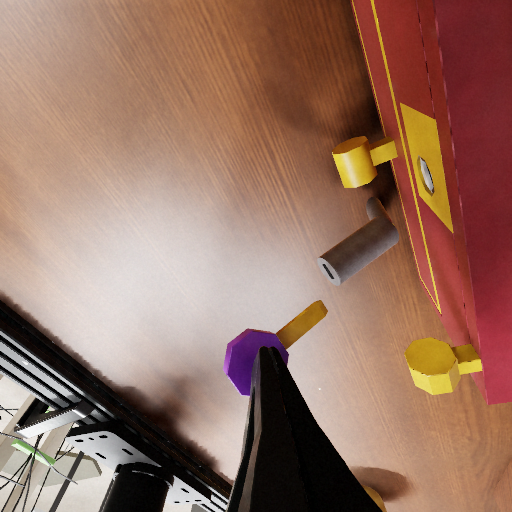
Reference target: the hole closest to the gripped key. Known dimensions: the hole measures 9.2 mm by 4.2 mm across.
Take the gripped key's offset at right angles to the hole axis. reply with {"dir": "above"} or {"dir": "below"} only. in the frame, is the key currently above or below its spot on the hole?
{"dir": "below"}
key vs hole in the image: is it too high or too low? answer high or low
low
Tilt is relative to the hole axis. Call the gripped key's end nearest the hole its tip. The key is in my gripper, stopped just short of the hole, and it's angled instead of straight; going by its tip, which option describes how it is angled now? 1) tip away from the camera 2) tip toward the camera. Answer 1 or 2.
1
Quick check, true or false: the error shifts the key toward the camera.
True
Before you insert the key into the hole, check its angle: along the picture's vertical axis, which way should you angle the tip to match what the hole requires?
Down
